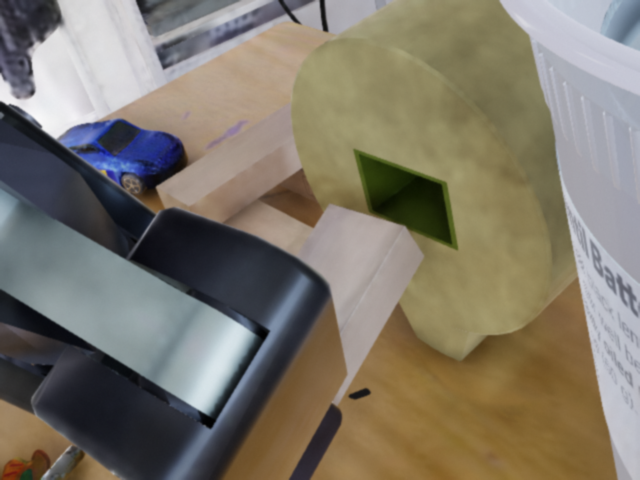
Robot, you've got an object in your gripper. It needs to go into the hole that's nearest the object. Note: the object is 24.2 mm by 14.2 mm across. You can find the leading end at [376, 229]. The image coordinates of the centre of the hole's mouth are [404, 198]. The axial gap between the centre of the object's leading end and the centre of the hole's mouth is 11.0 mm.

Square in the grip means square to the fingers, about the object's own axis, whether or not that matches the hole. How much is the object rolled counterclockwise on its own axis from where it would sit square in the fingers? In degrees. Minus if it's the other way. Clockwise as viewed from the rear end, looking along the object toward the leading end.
-2

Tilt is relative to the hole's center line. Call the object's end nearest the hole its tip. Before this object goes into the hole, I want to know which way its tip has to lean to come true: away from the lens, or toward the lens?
Away from the lens

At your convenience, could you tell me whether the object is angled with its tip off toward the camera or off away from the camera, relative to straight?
Toward

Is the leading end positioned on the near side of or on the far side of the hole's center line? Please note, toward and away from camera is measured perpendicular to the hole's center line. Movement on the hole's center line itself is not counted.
Far side
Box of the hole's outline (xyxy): [358, 153, 452, 245]
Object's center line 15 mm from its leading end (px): [347, 277]
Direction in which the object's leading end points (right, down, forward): [0.51, -0.81, 0.28]
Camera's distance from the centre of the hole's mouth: 20.3 cm
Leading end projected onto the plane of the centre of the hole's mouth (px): [405, 206]
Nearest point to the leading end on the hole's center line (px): [375, 221]
